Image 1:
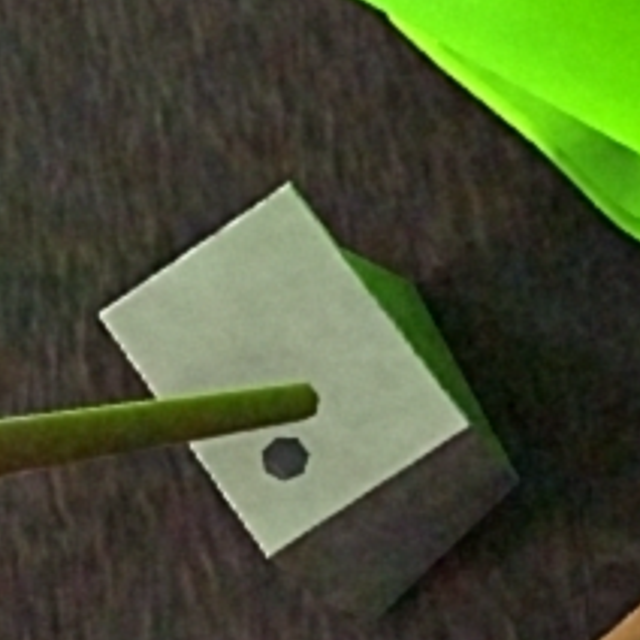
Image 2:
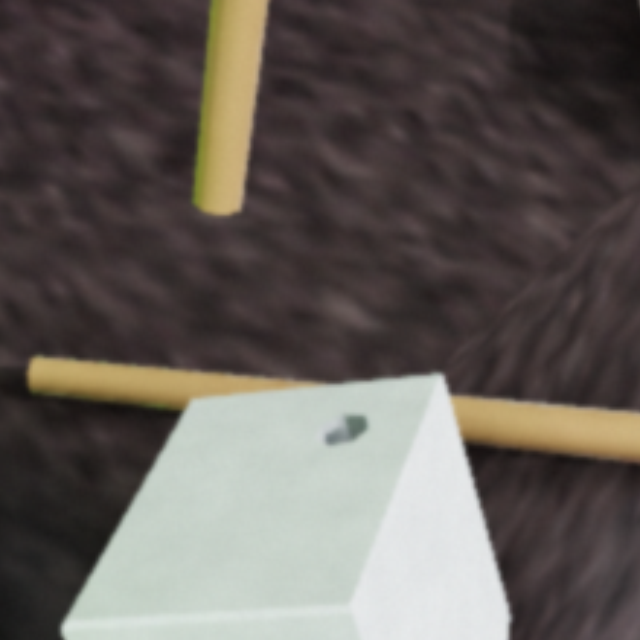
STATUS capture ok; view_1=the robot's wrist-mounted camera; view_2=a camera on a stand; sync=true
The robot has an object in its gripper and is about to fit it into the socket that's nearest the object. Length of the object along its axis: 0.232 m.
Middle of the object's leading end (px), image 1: [301, 401]
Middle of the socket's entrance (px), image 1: [285, 458]
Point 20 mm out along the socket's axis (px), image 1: [248, 423]
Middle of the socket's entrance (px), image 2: [342, 429]
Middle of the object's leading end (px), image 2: [217, 204]
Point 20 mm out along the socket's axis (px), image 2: [285, 249]
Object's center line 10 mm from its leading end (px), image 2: [228, 104]
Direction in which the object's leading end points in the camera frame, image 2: [-0.15, 0.82, 0.56]
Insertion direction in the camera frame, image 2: [0.25, 0.81, 0.53]
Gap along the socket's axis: 24.3 mm
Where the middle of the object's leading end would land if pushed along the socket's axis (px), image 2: [289, 420]
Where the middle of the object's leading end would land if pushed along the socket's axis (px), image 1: [343, 445]

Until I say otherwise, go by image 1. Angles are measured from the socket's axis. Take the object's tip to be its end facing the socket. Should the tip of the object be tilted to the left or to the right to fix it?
The tip should be tilted to the left.

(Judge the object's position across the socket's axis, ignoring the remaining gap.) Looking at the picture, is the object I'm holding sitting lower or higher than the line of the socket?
higher

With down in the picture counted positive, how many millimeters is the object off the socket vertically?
-0.8 mm

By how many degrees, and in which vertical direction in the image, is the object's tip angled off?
14° up

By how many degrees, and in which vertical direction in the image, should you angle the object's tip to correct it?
14° down

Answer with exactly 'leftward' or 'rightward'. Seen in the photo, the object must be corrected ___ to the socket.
leftward

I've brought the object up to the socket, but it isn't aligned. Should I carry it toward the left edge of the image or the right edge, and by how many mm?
The left edge, 6.8 mm

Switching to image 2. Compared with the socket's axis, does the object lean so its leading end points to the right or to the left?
Left

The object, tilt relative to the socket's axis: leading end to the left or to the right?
Left

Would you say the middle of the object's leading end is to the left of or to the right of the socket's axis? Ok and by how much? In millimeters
4.7 mm left

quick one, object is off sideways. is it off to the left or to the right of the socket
to the left
